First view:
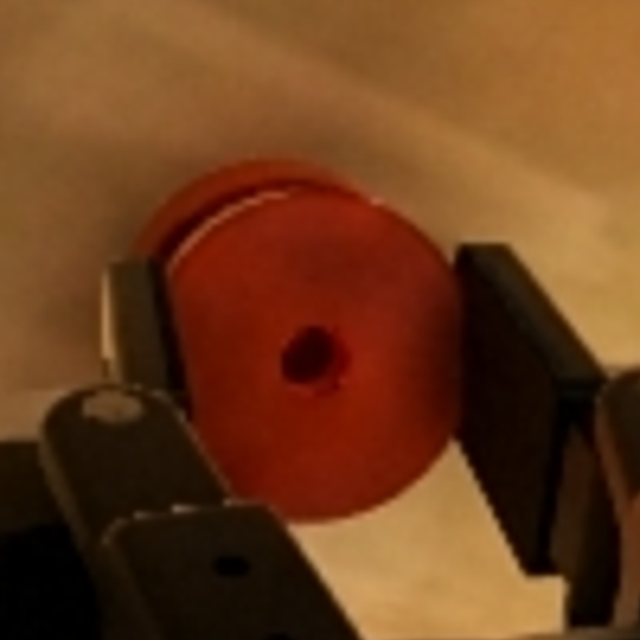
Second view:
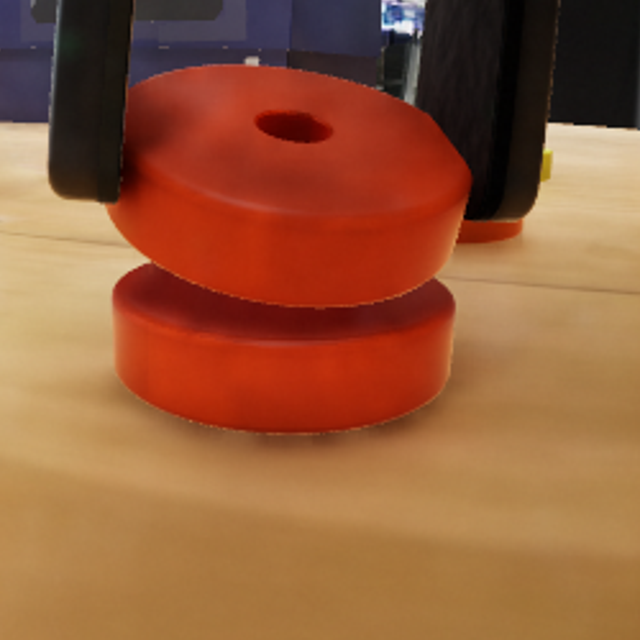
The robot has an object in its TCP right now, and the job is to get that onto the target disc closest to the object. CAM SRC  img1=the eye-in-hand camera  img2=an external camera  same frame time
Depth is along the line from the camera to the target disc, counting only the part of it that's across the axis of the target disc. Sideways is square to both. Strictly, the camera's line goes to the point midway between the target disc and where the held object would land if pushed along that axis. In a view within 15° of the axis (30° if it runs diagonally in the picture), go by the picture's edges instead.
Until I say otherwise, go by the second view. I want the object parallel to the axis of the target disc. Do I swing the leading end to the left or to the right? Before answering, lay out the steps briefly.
Leading end at [280, 206]
10 mm back along its center line: [295, 118]
If it were straight, that would be at [283, 110]
The difference has a component of 11.9 px to the right
At about 9.9 px/mm, that's 11.9 / 9.9 = 1.2 mm
Its back end leans asin(1.2 / 10) = 7° that way, so its leading end points to the left
Answer: right
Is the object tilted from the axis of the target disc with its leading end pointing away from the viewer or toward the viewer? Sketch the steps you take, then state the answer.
If it were straight, the object would be seen about 80° from end-on
It's seen about 62° from end-on
Its back end leans 80 - 62 = 18° toward the viewer, so its leading end points away from the viewer
Answer: away
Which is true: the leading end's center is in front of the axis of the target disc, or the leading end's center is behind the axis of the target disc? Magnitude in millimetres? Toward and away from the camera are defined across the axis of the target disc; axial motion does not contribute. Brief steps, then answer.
The second view: leading end at [280, 206], target disc at [284, 284]
The first view: leading end at [301, 351], target disc at [278, 325]
Let g be the gap along the axis, d the offset away from the second view's camera, and s the offset to the right in the second view
s ≈ -0.6 mm
In the second view it looks 8.2 mm out along the axis: 0.96 g + 0.27 d = 8.2
In the first view it looks 1.0 mm across the axis (right is positive): -0.61 d - 0.79 s = 1.0
Solving: g = 8.8 mm, d = -0.9 mm
Answer: in front, 0.9 mm
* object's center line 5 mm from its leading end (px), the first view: [308, 356]
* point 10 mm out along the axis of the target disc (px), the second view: [286, 192]
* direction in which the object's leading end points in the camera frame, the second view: [-0.16, 0.87, 0.47]
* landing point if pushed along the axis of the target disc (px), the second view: [278, 286]
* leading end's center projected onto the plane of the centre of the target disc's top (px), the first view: [285, 320]
